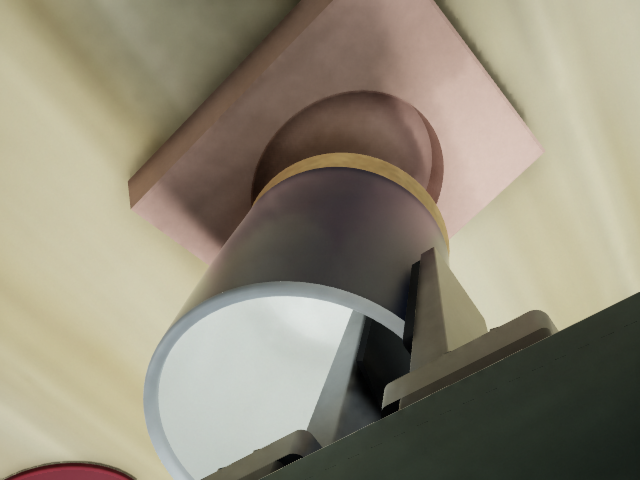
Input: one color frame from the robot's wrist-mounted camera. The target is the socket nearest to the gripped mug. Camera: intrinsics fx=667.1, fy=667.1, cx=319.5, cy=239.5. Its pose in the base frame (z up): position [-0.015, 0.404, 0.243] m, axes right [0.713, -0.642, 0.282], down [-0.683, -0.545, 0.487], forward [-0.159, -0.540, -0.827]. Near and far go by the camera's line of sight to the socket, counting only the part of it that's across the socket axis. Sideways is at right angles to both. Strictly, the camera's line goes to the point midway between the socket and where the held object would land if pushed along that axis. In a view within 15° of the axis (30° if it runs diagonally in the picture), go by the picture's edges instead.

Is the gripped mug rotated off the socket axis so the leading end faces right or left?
right

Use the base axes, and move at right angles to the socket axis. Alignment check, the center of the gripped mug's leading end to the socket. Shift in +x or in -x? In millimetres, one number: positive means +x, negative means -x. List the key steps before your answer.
Move right ≈ 15.0 mm, along [0.98, -0.19, 0.00]
Move away from the camera ≈ -10.4 mm, along [-0.19, -0.98, 0.00]
x: 15.0 × 0.98 + -10.4 × -0.19 = 16.7 mm
So: 16.7

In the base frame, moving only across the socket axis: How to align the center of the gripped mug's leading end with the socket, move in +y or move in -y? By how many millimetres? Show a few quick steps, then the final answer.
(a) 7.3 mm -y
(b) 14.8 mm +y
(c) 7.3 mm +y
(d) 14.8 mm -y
Move right ≈ 15.0 mm, along [0.98, -0.19, 0.00]
Move away from the camera ≈ -10.4 mm, along [-0.19, -0.98, 0.00]
y: 15.0 × -0.19 + -10.4 × -0.98 = 7.3 mm
So: c

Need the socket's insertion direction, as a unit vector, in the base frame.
[0.00, 0.00, -1.00]

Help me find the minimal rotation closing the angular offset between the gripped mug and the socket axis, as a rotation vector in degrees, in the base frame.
[21, 14, 0]

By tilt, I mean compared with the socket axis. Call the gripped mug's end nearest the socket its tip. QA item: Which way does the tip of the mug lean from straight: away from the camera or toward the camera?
The tip leans 19° away from the camera.

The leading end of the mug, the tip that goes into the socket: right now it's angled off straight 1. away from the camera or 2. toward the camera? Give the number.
1

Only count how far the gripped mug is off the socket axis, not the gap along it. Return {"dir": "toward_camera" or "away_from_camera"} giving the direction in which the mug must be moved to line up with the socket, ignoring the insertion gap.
{"dir": "toward_camera"}
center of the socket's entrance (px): [350, 189]
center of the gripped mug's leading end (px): [345, 251]
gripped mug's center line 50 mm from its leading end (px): [327, 319]
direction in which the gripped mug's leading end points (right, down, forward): [0.14, -0.40, 0.90]
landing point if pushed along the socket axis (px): [331, 229]
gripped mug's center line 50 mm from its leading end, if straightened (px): [395, 331]
